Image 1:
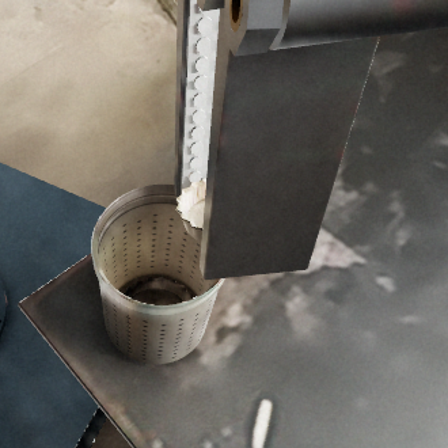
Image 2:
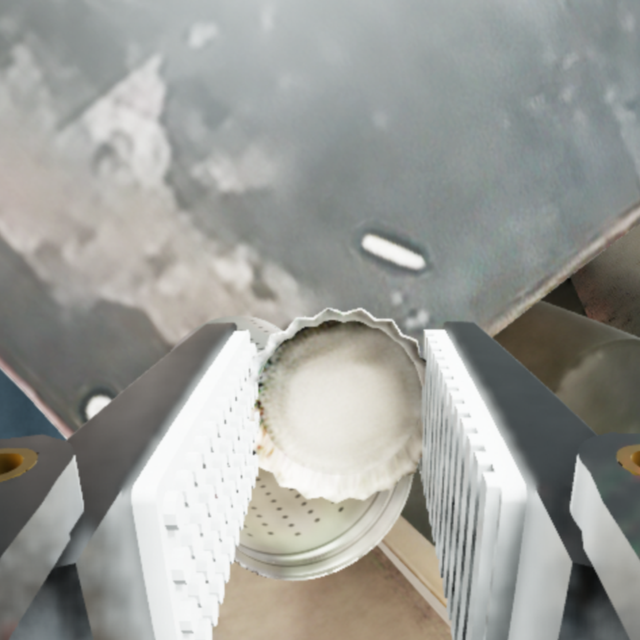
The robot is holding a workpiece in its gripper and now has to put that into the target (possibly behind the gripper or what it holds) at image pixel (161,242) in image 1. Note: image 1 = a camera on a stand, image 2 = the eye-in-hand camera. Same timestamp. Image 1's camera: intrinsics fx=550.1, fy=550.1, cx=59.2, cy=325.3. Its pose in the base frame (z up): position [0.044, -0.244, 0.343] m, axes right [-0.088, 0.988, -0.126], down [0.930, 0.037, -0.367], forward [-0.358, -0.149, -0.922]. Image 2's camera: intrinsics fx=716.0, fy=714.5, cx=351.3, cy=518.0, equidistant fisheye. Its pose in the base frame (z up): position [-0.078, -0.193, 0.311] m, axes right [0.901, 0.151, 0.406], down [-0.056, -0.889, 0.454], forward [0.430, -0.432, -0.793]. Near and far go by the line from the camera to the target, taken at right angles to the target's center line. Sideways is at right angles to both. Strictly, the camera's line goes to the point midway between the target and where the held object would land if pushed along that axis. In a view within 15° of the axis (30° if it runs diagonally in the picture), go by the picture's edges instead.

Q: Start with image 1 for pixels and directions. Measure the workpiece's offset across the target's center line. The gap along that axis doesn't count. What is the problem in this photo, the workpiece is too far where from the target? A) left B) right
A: B
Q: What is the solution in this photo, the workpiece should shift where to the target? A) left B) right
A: A
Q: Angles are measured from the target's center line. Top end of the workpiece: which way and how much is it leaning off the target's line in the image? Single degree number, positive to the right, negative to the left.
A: -7°
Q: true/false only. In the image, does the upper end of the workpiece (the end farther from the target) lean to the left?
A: true
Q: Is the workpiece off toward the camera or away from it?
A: away
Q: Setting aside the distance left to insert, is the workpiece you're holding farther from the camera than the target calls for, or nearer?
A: Farther
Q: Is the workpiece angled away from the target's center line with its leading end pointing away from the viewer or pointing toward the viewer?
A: Toward
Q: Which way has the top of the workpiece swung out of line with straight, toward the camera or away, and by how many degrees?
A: Away from the camera, 23°
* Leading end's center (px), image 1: (235, 222)
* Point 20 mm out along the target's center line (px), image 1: (165, 199)
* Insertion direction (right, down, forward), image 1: [0.13, 0.37, 0.92]
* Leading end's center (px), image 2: (339, 397)
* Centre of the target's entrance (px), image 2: (315, 484)
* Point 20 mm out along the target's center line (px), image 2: (365, 542)
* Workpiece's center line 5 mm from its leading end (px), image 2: (339, 408)
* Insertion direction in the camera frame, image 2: [-0.41, -0.45, 0.79]
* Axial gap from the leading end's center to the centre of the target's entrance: 7.7 mm
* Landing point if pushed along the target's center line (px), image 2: (320, 382)
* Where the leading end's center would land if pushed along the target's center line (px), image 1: (230, 238)
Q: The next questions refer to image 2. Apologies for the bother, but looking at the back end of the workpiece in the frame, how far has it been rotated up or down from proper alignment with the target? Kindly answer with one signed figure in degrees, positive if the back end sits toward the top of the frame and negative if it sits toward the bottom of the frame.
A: -18°
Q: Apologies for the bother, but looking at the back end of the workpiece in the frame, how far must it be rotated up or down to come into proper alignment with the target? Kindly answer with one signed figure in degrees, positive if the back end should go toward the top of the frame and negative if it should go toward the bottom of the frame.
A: +18°
